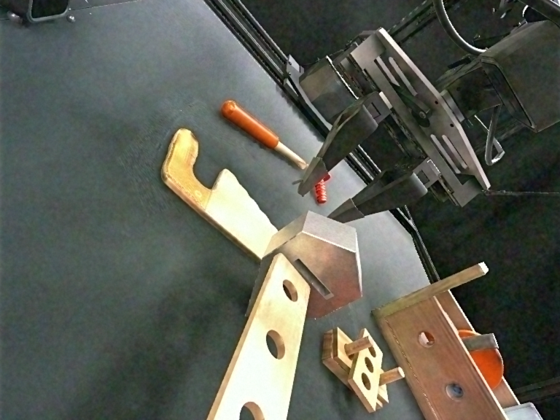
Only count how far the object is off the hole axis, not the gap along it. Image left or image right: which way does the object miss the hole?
Image left
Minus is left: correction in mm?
12 mm
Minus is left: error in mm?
-12 mm
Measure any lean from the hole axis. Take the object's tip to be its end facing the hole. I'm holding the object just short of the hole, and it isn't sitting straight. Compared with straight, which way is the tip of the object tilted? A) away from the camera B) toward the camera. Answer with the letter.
A
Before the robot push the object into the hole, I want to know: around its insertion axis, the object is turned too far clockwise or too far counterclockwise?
Too far clockwise
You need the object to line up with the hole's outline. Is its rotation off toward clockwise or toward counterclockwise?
It's off toward clockwise.
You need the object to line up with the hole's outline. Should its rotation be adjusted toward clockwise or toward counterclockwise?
It should be adjusted toward counterclockwise.
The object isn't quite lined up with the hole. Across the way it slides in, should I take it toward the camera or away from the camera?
away
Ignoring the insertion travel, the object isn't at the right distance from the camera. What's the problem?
It's too close to the camera.
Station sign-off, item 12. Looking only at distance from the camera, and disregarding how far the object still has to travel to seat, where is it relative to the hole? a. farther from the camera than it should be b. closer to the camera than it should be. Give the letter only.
b
